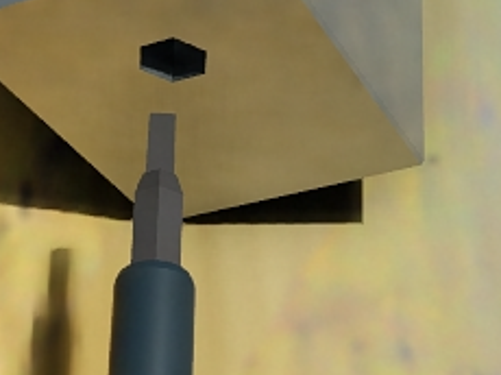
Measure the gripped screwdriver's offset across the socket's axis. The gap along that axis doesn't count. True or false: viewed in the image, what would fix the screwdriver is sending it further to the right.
True
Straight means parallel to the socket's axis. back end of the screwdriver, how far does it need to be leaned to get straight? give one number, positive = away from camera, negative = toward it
+4.8°
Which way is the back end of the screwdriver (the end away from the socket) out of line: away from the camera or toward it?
Toward it
